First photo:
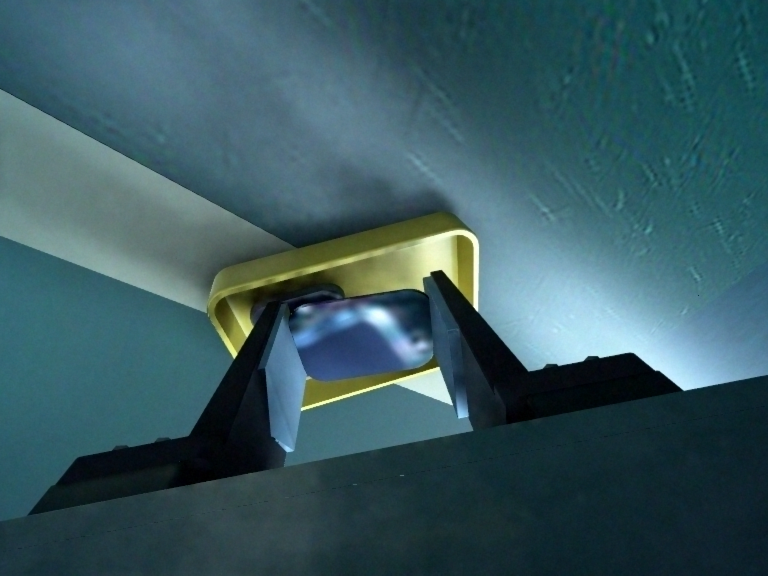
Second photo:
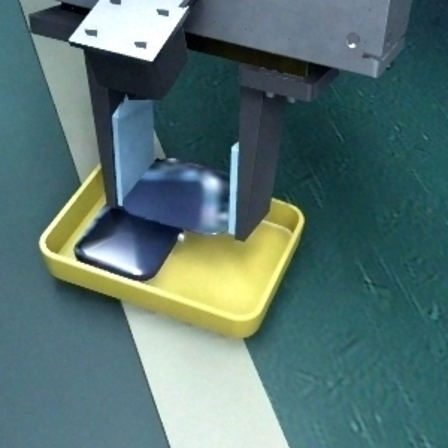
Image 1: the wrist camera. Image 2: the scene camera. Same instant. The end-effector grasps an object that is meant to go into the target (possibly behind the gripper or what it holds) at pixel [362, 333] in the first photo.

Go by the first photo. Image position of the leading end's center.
(364, 336)

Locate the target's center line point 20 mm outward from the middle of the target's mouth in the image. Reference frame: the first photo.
(374, 373)

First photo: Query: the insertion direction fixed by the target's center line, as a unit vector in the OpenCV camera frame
[-0.24, -0.60, 0.76]

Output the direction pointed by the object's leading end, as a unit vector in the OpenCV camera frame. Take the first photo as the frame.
[-0.11, -0.62, 0.77]

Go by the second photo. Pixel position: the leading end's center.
(189, 197)

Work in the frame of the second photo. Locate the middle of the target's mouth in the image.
(180, 228)

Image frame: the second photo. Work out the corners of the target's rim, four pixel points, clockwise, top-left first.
(117, 147), (304, 212), (251, 321), (36, 248)

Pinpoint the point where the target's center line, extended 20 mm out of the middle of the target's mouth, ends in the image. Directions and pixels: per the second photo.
(178, 195)

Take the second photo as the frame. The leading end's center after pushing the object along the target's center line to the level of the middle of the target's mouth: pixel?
(189, 215)

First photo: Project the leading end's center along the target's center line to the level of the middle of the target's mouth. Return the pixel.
(359, 315)

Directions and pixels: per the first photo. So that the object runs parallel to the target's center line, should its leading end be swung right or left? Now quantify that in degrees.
Left, 7.8 degrees

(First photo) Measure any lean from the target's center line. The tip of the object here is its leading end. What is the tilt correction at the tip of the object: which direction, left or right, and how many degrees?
Left, 7.8°

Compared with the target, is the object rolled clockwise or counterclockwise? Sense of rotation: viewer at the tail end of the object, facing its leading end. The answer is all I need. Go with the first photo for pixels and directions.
Clockwise

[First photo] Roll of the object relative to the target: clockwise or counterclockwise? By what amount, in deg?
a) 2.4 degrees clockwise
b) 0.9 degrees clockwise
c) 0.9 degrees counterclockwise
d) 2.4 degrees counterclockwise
a

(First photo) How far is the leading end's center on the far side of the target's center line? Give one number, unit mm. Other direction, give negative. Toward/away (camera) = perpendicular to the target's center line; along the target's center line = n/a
-9.1

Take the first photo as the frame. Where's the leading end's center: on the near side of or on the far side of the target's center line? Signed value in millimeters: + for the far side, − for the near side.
-9.1

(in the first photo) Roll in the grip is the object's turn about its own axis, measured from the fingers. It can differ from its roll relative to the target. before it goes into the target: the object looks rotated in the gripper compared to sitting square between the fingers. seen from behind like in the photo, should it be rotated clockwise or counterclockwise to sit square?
counterclockwise
